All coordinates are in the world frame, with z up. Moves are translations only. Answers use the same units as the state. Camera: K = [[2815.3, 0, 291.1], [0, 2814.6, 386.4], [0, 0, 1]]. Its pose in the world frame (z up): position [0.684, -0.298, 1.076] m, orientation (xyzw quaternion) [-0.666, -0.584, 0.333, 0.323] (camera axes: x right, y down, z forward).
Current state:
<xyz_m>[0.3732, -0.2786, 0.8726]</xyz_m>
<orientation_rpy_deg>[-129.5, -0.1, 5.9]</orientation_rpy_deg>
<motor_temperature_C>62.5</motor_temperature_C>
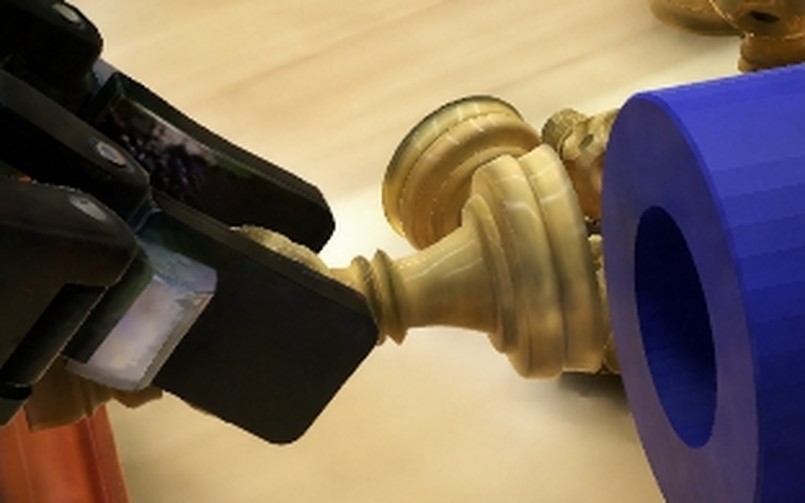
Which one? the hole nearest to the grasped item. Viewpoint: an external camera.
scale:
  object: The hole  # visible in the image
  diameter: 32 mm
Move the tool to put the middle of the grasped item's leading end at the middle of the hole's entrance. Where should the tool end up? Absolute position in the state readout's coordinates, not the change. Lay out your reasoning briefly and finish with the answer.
Now at [0.3732, -0.2786, 0.8726]
Move by [0.0155, 0.0110, -0.0023]
x: 0.3732 + 0.0155 = 0.3887
y: -0.2786 + 0.0110 = -0.2676
z: 0.8726 - 0.0023 = 0.8703
Final answer: [0.3887, -0.2676, 0.8703]
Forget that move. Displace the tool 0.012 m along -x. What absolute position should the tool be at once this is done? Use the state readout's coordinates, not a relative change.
[0.3612, -0.2786, 0.8726]
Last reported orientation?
[-129.5, -0.1, 5.9]
